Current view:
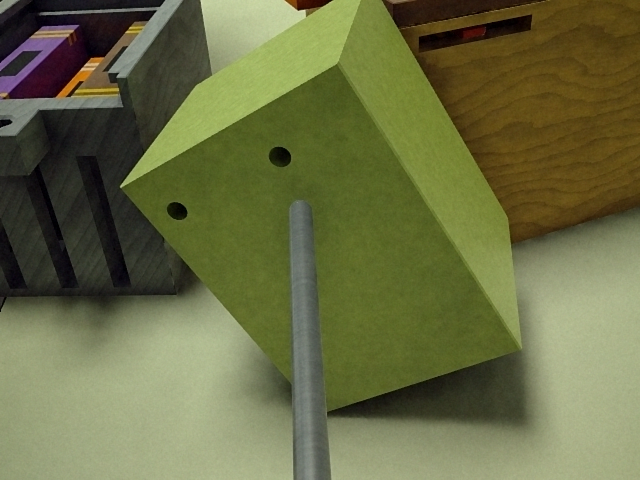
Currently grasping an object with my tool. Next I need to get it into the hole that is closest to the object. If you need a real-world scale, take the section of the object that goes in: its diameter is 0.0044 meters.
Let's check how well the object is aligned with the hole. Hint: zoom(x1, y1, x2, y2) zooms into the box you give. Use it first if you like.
zoom(200, 110, 440, 350)
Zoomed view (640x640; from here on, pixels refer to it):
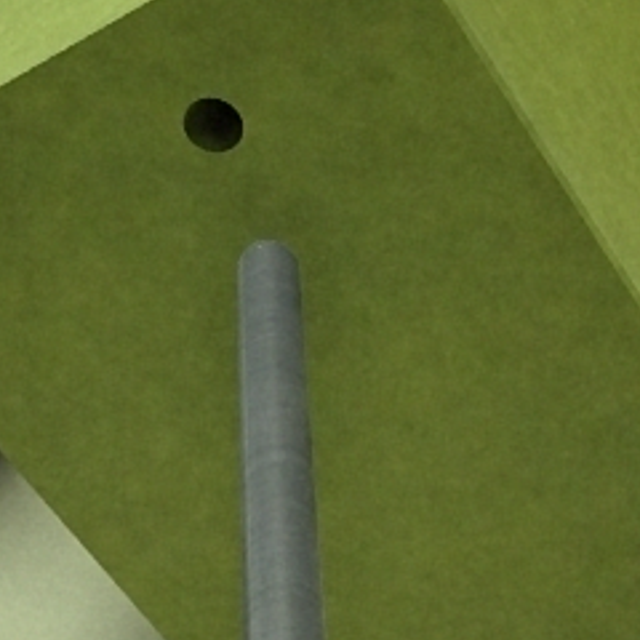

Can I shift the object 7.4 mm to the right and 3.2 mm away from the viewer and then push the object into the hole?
Not yet. That move goes the wrong way. Tilt the object's rear end 10 degrees to the left and 7 degrees away from the viewer, pivoting on its leading end. Shift the object 7.4 mm to the left and 3.2 mm away from the viewer. Then slide it straight in.

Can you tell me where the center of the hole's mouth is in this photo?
(213,125)

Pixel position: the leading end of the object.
(267,255)

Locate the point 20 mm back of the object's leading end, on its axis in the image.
(274,410)

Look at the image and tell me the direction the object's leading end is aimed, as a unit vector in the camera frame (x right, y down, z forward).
[-0.05, -0.53, 0.85]

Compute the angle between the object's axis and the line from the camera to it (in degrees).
29

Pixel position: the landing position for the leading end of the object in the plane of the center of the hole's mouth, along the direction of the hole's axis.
(310,126)
